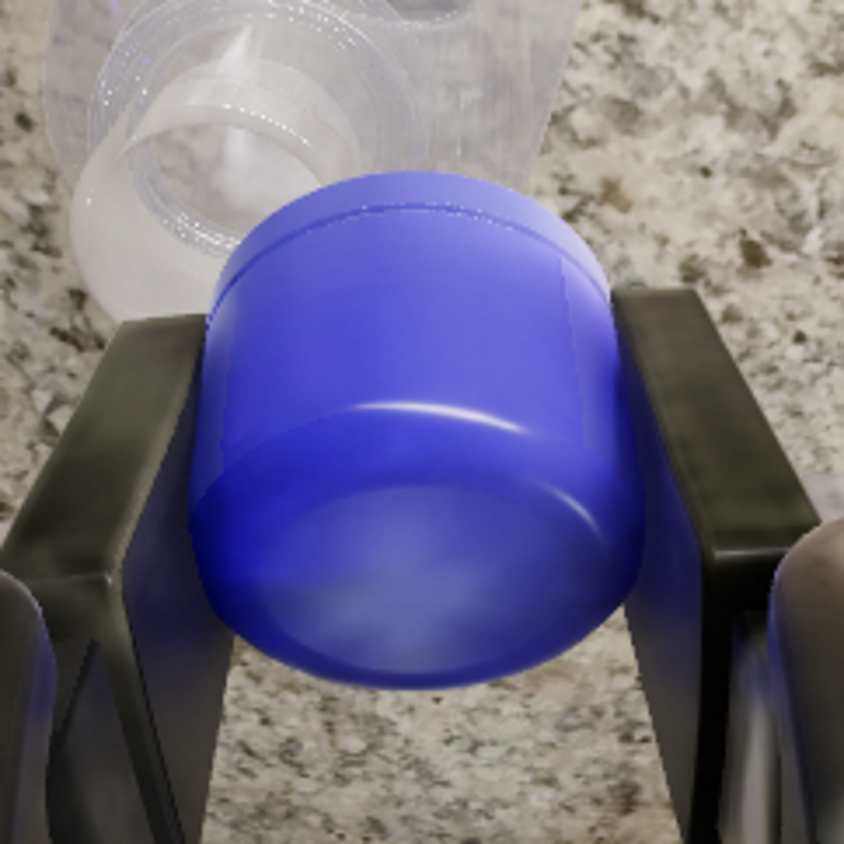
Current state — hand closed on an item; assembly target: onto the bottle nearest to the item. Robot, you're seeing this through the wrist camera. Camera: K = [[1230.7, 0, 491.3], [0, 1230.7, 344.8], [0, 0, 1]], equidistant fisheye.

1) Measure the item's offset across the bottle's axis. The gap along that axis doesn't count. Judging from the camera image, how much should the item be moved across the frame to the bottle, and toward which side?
17.0 mm toward the left
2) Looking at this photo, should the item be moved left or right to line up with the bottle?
It should be moved left.
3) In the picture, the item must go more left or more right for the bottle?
More left
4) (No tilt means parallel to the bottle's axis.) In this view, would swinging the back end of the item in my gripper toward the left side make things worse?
No
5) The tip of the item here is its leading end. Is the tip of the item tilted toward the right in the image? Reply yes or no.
no
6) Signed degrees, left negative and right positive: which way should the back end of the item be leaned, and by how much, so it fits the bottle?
-7°
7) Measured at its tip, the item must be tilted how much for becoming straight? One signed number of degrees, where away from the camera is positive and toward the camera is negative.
+9°
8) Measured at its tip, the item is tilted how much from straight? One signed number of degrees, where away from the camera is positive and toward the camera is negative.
-9°
